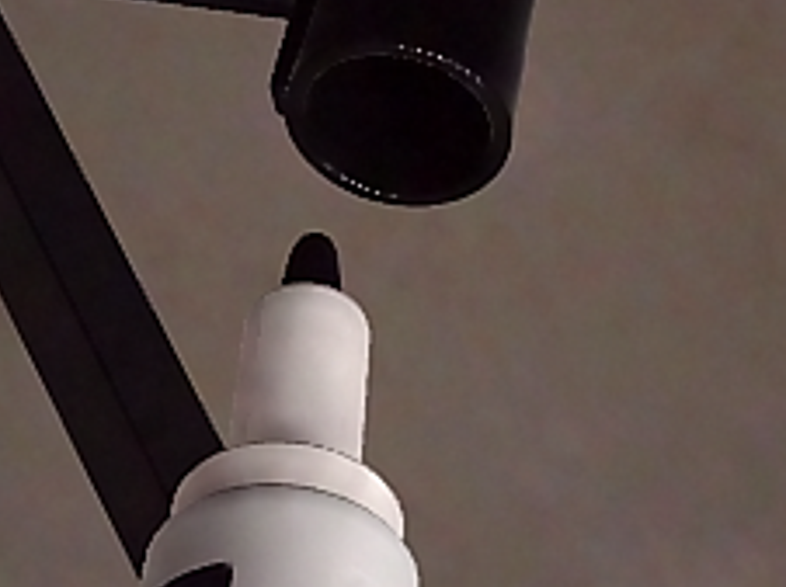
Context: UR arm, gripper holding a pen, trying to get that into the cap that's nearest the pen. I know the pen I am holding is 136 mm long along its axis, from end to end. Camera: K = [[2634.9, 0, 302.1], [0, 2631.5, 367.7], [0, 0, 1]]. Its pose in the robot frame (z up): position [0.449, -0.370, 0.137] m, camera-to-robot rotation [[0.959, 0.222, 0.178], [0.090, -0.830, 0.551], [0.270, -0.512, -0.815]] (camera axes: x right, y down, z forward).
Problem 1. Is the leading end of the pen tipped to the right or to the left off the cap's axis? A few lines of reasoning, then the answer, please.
Leading end at (316, 238)
20 mm back along its center line: (291, 482)
If it were straight, that would be at (246, 498)
The difference has a component of 38.9 px to the right
At about 17.89 px/mm, that's 38.9 / 17.89 = 2.2 mm
Its back end leans asin(2.2 / 20) = 6° that way, so its leading end points to the left
=> Left
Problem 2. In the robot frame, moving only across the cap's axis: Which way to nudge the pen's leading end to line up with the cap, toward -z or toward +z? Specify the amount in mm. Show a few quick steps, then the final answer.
Move to the right ≈ 3.0 mm, along [0.98, -0.12, 0.14]
Move further from the camera ≈ -3.5 mm, along [0.13, -0.07, -0.99]
z: 3.0 × 0.14 + -3.5 × -0.99 = 3.9 mm
=> +z, 3.9 mm
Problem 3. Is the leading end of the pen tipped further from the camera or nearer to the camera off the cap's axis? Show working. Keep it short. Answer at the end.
If it were straight, the pen would be seen about 49° from end-on
It's seen about 43° from end-on
Its back end leans 49 - 43 = 6° nearer to the camera, so its leading end points further from the camera
=> Further
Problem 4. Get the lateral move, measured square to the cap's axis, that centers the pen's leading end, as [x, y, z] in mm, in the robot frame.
[2.5, -0.1, 3.9]
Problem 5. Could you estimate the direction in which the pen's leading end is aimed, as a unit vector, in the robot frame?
[0.04, 0.98, -0.18]
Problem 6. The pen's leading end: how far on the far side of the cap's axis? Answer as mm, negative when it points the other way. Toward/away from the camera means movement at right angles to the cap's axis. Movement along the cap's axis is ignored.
3.5
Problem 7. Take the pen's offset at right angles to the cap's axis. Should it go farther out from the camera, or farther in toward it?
Farther in toward the camera, 3.5 mm.
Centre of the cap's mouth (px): (395, 129)
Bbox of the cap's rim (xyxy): [302, 59, 490, 195]
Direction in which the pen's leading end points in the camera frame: [0.07, -0.71, 0.70]
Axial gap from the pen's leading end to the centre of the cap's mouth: 7.2 mm
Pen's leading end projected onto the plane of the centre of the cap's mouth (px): (338, 154)
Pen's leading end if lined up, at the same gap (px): (374, 213)
